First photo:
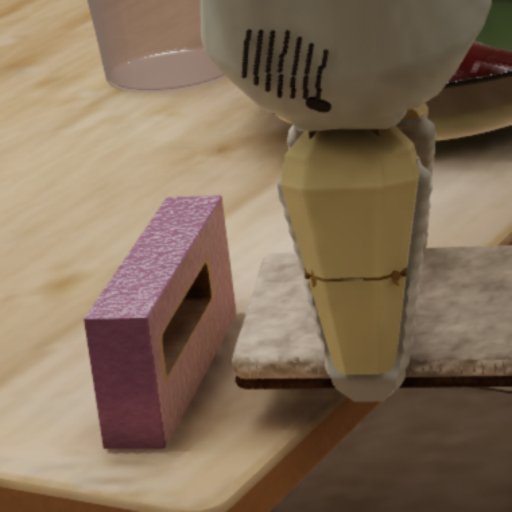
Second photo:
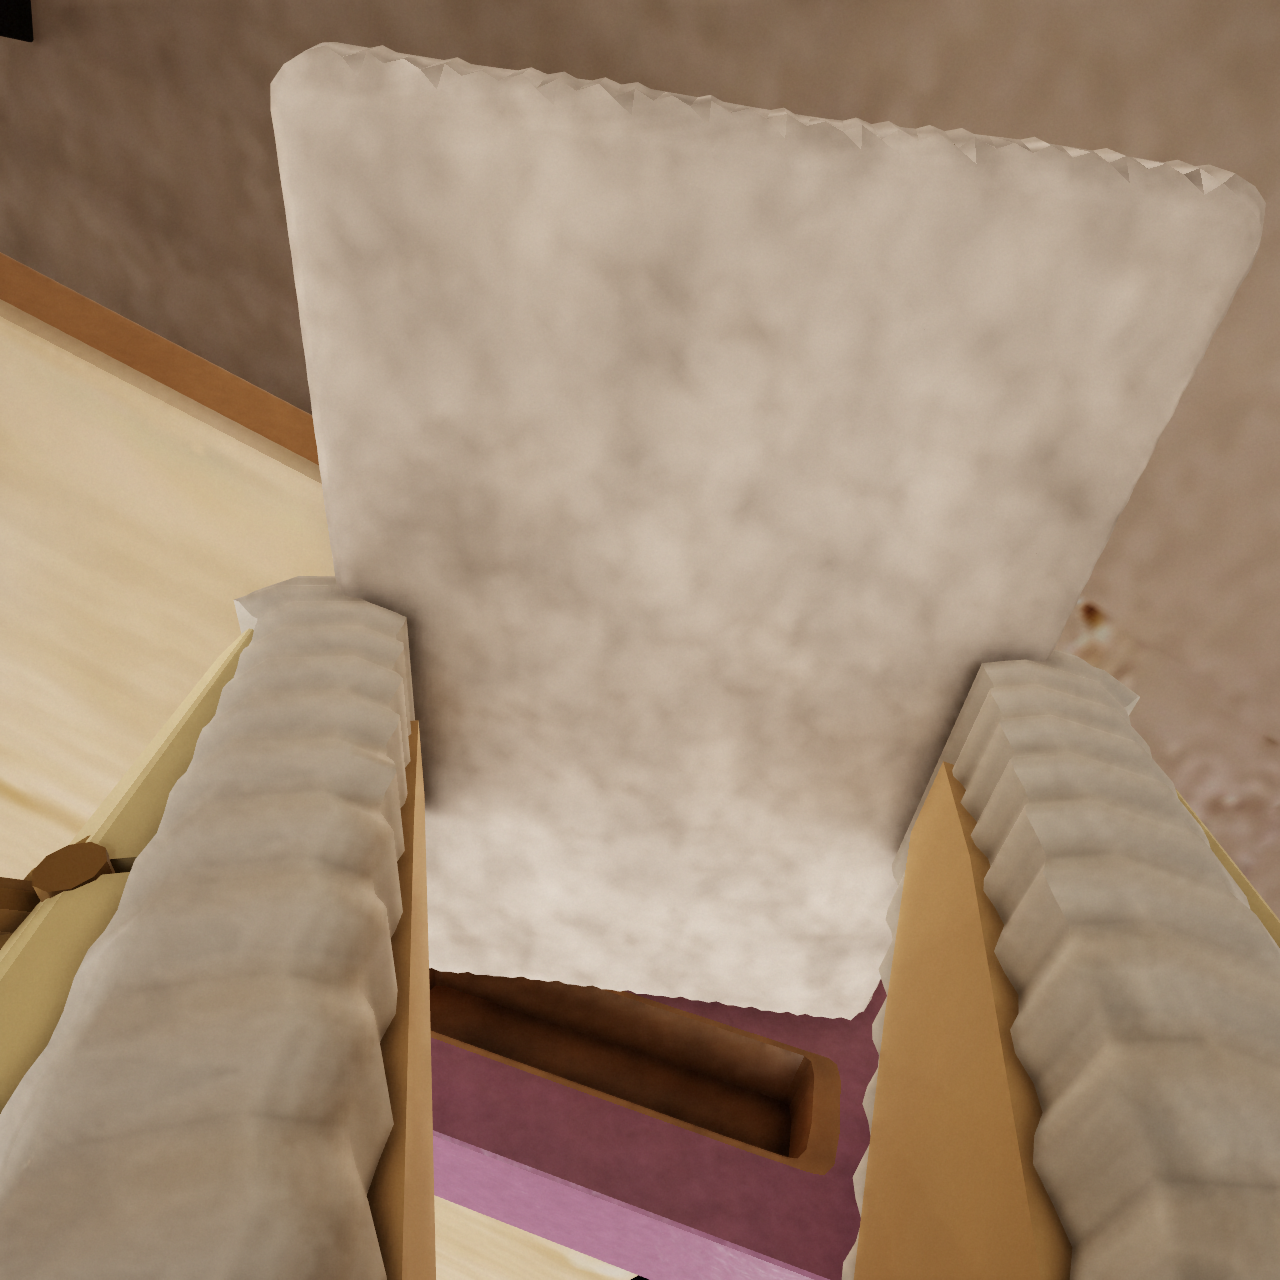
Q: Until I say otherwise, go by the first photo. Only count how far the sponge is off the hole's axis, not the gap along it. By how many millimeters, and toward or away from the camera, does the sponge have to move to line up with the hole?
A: 2.0 mm away from the camera.
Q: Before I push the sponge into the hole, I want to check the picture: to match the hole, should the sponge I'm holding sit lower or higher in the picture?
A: higher
